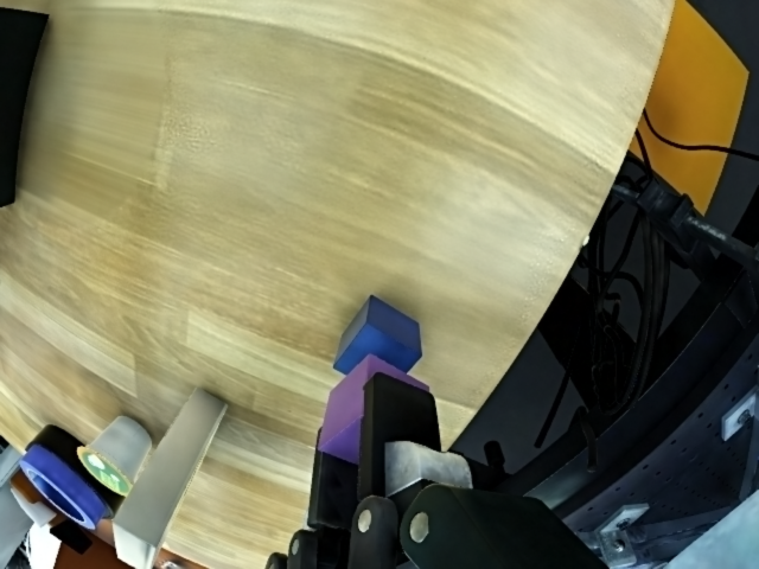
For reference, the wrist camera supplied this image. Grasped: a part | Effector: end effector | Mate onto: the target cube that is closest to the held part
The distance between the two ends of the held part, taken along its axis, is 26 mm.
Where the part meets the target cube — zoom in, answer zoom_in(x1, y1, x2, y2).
zoom_in(290, 270, 470, 450)
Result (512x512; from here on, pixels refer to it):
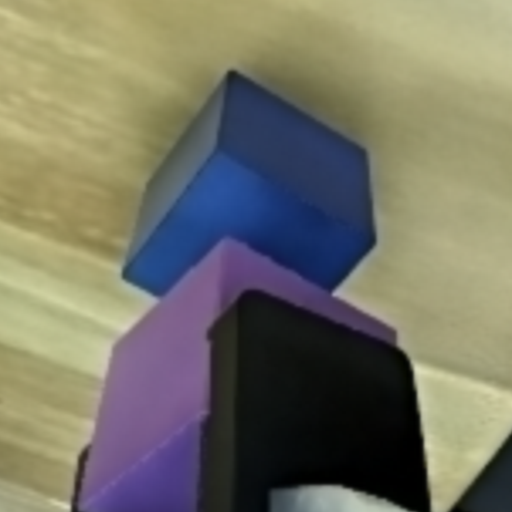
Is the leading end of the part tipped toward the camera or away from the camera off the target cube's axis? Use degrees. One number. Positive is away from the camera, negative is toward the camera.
-8
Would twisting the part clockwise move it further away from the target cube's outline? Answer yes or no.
Yes
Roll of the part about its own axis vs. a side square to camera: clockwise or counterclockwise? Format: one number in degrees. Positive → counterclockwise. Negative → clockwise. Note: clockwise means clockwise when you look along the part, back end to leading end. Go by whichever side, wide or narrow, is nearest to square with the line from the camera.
-33
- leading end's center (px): [252, 338]
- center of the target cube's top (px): [246, 262]
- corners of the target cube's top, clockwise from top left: [216, 148], [380, 243], [272, 361], [117, 279]
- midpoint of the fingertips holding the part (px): [234, 405]
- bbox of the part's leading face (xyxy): [111, 232, 399, 424]
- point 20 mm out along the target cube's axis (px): [236, 359]
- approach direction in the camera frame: [0.05, -0.39, 0.92]
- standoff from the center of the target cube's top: 15.0 mm
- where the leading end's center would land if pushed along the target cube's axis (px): [257, 267]
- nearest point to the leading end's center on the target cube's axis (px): [239, 333]
